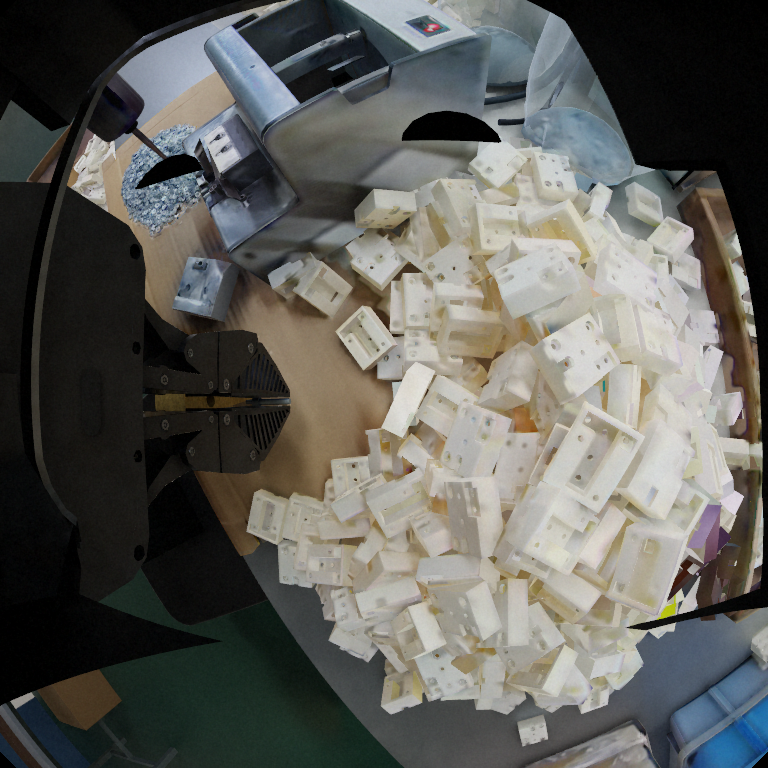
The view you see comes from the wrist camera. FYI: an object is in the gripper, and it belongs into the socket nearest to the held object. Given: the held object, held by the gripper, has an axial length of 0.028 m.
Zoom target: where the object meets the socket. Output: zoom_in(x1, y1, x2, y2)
zoom_in(200, 310, 330, 440)
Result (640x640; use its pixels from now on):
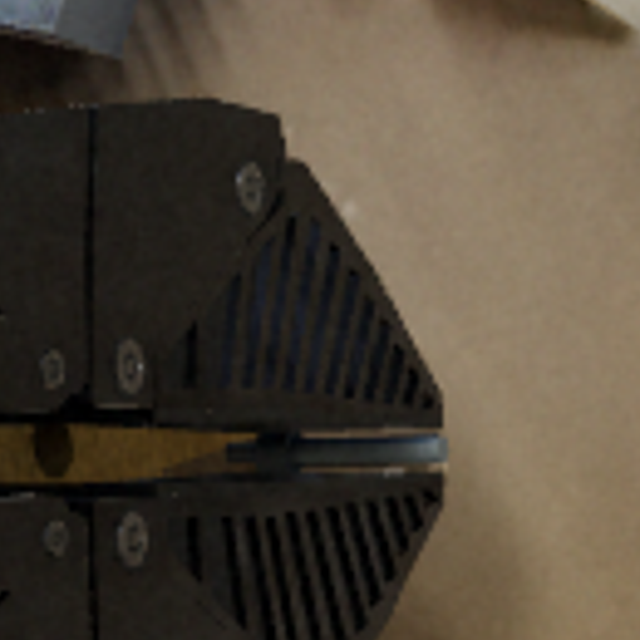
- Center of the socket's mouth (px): (52, 444)
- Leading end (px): (230, 452)
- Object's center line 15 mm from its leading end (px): (340, 452)
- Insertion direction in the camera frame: [-0.98, 0.13, 0.13]
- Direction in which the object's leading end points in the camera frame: [-0.99, 0.02, 0.13]
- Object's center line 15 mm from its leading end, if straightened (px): (339, 438)
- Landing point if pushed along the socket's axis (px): (62, 474)
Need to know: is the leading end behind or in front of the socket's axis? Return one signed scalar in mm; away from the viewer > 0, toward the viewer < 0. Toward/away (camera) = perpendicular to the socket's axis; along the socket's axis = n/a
1
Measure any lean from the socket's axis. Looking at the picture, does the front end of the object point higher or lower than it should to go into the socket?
higher
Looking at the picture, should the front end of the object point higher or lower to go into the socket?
lower
